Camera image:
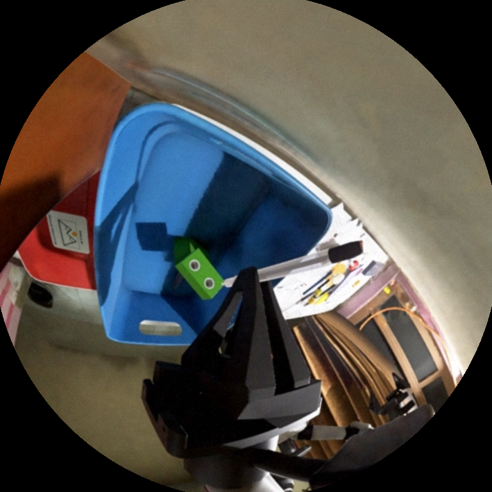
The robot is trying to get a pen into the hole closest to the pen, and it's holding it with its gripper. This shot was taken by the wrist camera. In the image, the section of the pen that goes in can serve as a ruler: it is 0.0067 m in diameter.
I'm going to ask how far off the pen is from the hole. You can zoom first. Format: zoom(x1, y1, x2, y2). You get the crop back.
zoom(170, 220, 270, 320)
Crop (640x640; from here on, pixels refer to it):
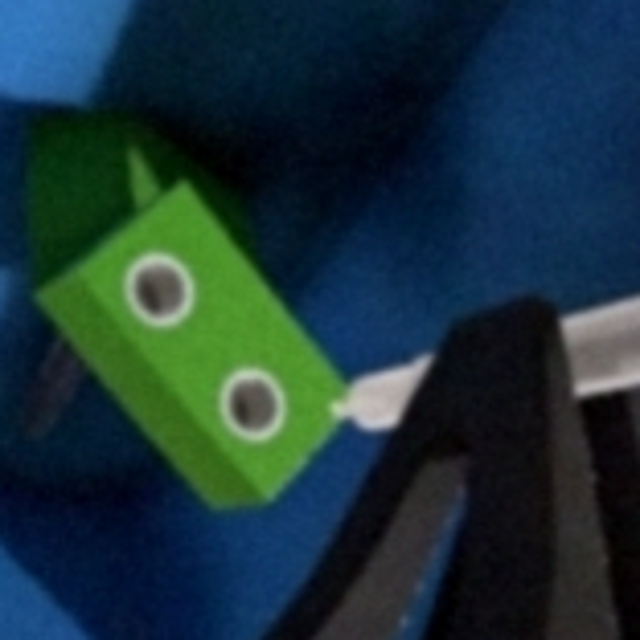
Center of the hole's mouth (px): (253, 404)
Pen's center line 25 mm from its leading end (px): (444, 386)
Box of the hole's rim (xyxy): [228, 376, 277, 432]
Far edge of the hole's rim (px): (277, 399)
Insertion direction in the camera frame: [-0.65, 0.30, 0.70]
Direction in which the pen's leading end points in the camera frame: [-0.63, 0.29, 0.72]
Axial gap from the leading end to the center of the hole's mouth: 27.6 mm
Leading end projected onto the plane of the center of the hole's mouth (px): (239, 432)
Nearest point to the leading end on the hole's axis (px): (348, 379)
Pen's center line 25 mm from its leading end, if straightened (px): (447, 383)
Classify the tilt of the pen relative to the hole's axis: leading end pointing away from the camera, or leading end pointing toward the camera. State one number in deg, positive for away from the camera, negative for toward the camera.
1
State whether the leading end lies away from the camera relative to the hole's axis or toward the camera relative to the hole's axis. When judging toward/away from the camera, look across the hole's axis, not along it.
Toward
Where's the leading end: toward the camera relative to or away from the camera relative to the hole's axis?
Toward
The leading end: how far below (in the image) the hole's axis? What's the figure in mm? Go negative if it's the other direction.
3.7
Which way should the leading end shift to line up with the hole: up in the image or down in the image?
Up
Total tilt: 1°
